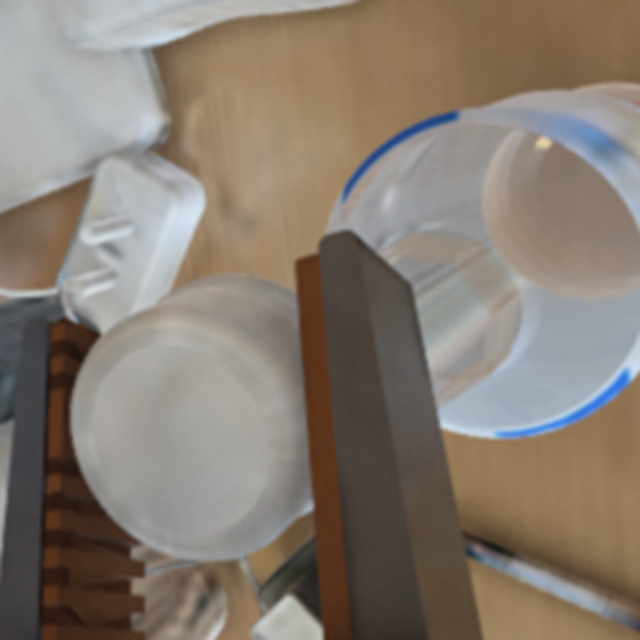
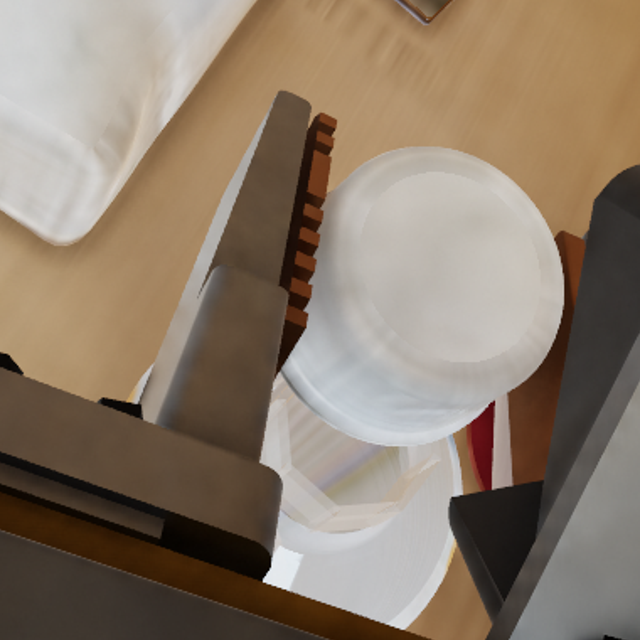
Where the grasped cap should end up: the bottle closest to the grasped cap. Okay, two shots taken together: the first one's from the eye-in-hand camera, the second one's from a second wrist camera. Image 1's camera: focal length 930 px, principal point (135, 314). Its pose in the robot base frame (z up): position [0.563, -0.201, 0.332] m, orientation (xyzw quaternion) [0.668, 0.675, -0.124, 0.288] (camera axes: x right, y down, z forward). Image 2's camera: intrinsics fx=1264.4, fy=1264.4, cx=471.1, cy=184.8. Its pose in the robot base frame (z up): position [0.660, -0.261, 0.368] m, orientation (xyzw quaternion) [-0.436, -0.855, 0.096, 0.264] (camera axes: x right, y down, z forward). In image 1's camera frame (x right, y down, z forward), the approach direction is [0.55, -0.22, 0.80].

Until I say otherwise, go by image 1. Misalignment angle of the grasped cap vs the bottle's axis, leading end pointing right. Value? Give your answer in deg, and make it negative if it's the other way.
-4
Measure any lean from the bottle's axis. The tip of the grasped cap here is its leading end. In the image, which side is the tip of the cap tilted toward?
Left
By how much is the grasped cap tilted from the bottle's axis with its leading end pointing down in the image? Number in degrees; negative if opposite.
3
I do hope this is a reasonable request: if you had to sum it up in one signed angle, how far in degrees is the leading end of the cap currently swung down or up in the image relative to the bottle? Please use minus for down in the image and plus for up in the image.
-3°
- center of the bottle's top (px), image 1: (412, 328)
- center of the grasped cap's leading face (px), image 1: (241, 398)
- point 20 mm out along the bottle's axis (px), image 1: (363, 364)
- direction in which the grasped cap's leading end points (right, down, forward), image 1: [0.49, -0.18, 0.85]
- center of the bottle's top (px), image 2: (359, 430)
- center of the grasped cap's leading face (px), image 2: (388, 313)
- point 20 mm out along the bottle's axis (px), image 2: (406, 392)
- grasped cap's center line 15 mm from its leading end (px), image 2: (444, 270)
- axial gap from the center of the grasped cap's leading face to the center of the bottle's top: 36.6 mm
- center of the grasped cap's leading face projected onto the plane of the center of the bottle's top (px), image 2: (305, 395)
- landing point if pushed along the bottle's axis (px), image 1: (353, 328)
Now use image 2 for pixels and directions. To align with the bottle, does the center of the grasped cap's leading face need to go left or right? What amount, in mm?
right, 8.0 mm
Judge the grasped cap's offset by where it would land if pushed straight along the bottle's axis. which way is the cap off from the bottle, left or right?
left
